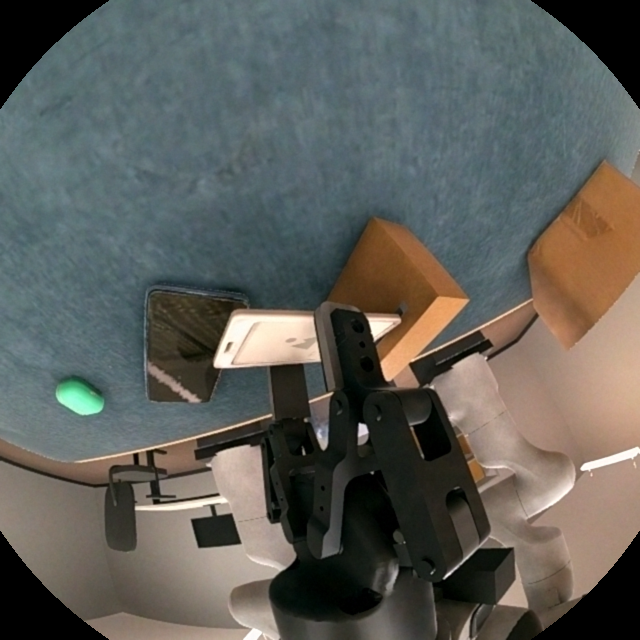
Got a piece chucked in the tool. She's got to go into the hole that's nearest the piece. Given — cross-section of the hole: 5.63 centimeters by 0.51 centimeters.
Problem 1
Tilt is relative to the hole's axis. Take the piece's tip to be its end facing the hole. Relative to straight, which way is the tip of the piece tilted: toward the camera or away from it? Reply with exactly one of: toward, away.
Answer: away
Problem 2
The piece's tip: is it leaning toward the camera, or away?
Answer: away
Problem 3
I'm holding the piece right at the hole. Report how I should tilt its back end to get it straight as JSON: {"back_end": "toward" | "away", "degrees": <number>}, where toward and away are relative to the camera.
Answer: {"back_end": "away", "degrees": 4}
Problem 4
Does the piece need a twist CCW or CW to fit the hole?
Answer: It needs a 12° twist CCW.
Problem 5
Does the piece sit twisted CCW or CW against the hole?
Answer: It sits twisted 12° CW.
